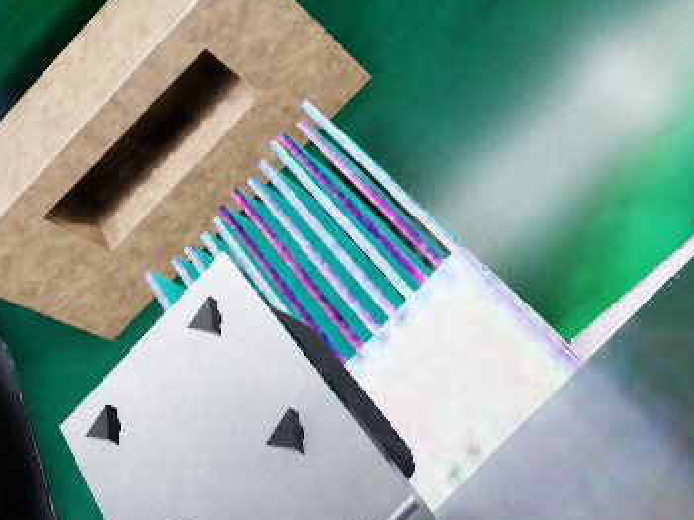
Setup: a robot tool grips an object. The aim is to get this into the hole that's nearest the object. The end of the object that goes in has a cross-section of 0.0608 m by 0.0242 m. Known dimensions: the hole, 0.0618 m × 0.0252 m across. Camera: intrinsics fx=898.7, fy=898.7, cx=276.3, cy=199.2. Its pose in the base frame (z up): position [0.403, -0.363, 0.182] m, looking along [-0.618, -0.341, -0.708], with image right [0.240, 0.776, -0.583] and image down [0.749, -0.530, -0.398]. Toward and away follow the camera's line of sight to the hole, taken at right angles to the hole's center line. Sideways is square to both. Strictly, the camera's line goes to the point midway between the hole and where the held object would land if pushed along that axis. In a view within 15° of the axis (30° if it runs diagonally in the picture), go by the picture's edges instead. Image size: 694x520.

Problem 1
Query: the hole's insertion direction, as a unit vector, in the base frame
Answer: [-0.97, -0.24, 0.00]

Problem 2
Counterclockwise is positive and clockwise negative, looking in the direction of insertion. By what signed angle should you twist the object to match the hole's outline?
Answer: +2°

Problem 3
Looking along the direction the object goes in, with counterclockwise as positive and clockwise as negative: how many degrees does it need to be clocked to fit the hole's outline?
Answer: 2°

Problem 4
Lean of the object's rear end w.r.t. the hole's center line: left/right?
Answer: Right

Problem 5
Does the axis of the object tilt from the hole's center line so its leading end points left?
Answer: Yes

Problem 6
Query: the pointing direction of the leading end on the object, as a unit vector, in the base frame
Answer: [-0.95, -0.31, 0.01]

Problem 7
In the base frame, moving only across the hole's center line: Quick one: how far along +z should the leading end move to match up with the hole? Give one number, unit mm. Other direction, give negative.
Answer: 17.0

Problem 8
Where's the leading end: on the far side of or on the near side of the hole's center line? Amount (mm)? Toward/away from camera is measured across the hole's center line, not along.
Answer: Far side, 12.9 mm

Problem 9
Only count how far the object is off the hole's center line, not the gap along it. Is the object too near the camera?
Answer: No

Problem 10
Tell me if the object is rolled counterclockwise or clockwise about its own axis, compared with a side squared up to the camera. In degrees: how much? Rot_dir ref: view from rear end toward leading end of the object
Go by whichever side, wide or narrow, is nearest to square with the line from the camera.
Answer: Counterclockwise, 12°

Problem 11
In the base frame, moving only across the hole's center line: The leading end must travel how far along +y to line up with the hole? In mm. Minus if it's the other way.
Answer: -9.2
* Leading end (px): (249, 205)
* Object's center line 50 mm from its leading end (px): (351, 331)
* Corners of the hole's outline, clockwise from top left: (202, 46), (262, 94), (111, 251), (42, 218)
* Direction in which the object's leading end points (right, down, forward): [-0.47, -0.56, 0.68]
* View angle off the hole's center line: 40°
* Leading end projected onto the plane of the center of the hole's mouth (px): (218, 157)
